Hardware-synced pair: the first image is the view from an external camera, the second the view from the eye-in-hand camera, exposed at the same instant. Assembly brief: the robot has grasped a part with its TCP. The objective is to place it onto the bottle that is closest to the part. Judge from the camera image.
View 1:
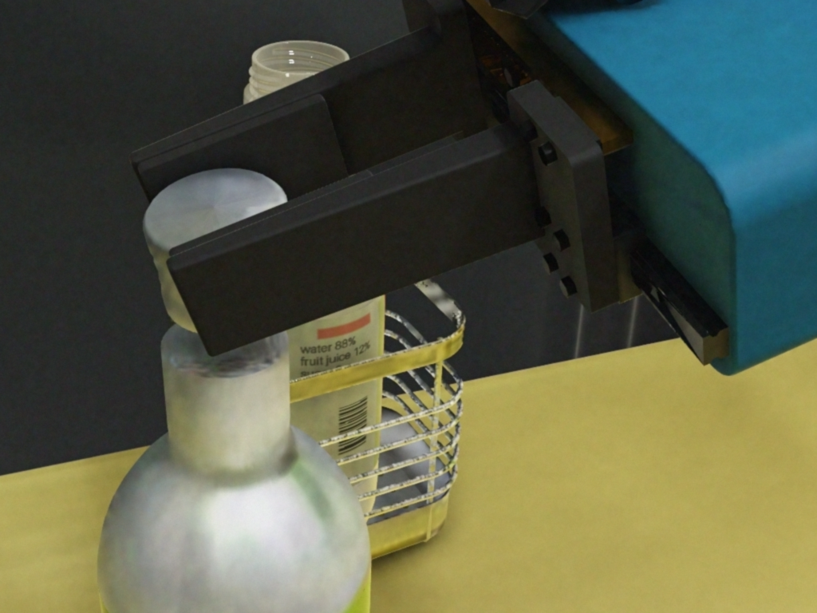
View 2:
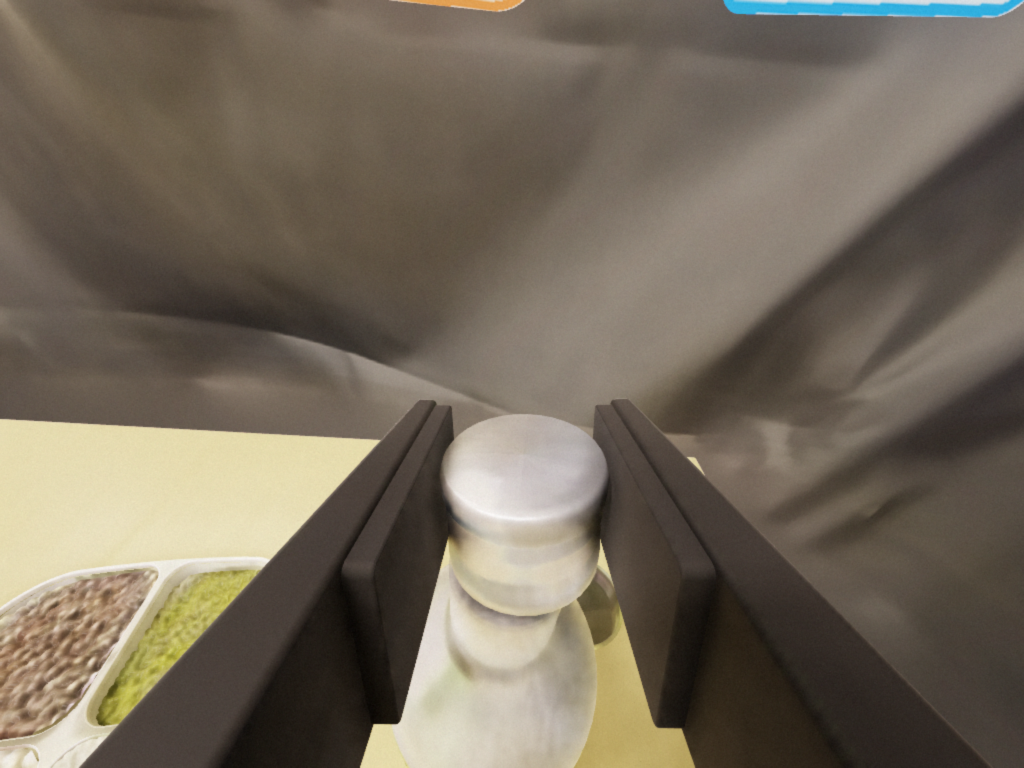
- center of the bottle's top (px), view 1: (225, 342)
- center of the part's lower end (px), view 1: (234, 292)
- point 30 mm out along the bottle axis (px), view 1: (218, 218)
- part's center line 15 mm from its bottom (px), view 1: (220, 236)
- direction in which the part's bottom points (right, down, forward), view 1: [0.08, 0.75, 0.65]
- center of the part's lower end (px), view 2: (523, 545)
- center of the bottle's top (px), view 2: (510, 560)
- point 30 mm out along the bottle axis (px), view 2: (525, 470)
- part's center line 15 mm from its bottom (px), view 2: (523, 487)
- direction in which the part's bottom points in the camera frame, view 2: [0.01, 0.90, 0.44]
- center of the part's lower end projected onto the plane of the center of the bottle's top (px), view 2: (518, 573)
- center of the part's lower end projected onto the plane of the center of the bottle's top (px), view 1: (236, 336)

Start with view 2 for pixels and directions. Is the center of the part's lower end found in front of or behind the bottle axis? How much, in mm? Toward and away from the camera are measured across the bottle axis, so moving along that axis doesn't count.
in front, 2 mm

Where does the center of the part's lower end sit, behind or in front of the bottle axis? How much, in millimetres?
in front, 2 mm

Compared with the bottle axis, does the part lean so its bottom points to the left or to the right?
right

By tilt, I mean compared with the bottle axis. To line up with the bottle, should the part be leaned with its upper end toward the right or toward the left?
Its upper end should be leaned toward the right.

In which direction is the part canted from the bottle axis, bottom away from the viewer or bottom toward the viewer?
toward

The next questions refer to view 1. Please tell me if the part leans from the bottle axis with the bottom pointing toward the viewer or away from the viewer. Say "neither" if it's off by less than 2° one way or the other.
away
